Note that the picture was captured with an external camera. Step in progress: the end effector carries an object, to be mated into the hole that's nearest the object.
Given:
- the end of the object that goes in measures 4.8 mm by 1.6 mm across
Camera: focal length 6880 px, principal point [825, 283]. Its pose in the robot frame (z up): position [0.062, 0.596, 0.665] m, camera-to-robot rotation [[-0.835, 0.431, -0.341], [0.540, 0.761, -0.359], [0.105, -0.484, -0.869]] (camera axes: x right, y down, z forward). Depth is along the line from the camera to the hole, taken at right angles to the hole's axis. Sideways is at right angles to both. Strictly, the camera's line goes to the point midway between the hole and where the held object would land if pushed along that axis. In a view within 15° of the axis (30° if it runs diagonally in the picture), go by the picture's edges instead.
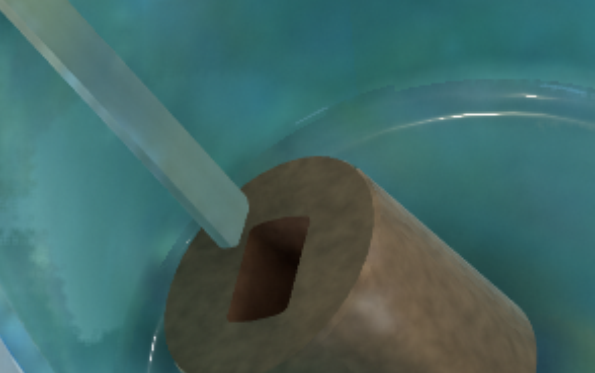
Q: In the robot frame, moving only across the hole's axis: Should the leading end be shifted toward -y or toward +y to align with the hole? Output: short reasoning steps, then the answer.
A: Move toward the bottom of the picture ≈ 1.0 mm, along [0.88, 0.25, -0.39]
Move further from the camera ≈ 1.6 mm, along [0.01, -0.85, -0.53]
y: 1.0 × 0.25 + 1.6 × -0.85 = -1.1 mm
So: -y

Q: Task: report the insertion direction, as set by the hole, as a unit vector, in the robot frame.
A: [-0.47, 0.47, -0.75]

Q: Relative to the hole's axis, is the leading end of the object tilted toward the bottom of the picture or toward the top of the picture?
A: Down

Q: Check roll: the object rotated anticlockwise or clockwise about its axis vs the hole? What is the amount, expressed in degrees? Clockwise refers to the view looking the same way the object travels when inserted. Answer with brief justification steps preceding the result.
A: Across its leading end, its midline runs from [229, 252] to [245, 200]
Matched to the hole, that would run from [231, 252] to [243, 200]
So it's rolled about 3° clockwise
So: 3° clockwise

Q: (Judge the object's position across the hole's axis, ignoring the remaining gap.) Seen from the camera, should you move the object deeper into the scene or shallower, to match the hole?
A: Deeper

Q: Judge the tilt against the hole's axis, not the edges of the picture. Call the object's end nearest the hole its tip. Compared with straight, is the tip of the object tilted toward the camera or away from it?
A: The tip is tilted 8° away from the camera.

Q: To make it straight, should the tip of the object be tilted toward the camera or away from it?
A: The tip should be tilted 8° toward the camera.

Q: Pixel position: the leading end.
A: [237, 226]

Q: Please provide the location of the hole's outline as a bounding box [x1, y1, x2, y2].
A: [224, 210, 312, 327]

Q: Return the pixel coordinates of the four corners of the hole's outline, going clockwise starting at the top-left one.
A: [251, 225], [312, 210], [286, 313], [224, 327]

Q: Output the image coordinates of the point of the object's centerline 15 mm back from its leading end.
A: [139, 122]

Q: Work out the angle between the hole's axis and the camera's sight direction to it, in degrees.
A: 53

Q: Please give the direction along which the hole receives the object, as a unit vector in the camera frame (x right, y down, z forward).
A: [0.56, 0.52, 0.65]

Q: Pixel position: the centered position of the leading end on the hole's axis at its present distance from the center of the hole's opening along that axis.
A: [219, 228]

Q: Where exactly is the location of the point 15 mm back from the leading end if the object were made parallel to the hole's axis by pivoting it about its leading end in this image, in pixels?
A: [116, 124]
